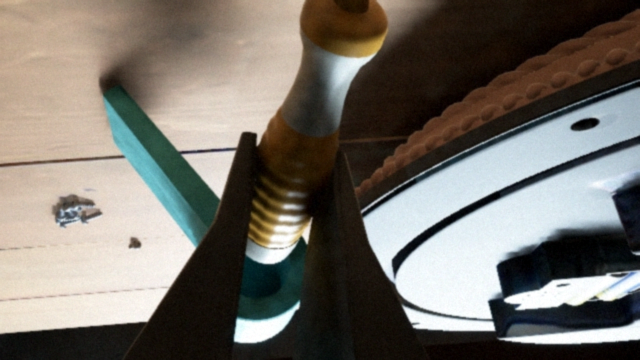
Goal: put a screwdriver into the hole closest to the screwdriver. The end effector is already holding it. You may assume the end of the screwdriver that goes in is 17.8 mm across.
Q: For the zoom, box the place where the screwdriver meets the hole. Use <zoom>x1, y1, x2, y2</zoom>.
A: <zoom>120, 60, 410, 350</zoom>
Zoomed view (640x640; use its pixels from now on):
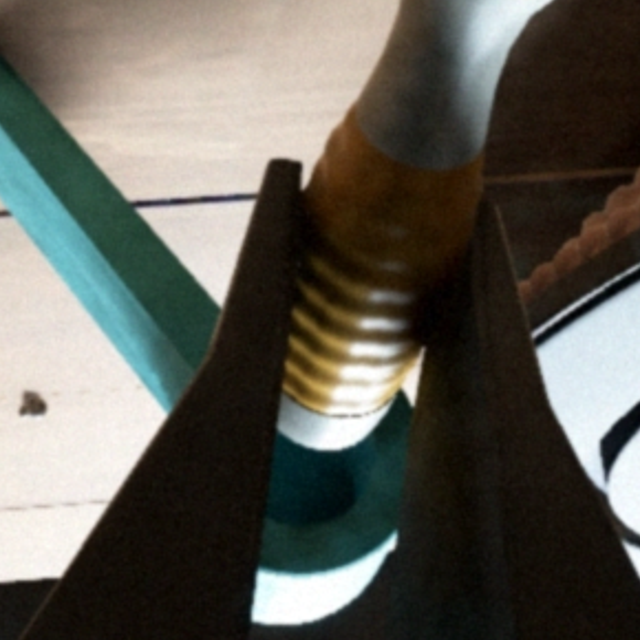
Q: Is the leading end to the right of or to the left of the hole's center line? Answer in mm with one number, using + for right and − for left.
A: 0.5
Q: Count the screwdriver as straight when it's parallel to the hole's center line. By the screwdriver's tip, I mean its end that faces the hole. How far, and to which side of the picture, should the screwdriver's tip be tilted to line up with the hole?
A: 2° to the right
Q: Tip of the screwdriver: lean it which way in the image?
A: Right
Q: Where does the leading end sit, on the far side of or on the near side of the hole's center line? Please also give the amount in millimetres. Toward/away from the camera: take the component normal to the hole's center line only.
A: Far side, 2.3 mm
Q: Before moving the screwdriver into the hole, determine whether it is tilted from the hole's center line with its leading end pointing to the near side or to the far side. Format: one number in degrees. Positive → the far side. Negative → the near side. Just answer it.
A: -20
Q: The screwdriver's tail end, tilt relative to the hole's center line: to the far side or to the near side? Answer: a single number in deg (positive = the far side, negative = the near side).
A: 20
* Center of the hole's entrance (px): (301, 451)
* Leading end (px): (316, 411)
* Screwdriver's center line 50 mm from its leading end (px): (426, 107)
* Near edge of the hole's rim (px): (280, 523)
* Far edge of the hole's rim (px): (320, 381)
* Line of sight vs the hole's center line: 17°
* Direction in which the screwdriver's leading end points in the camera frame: [-0.27, 0.65, 0.71]
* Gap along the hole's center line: 9.6 mm
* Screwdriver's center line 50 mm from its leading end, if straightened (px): (365, 243)
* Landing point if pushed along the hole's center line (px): (310, 435)
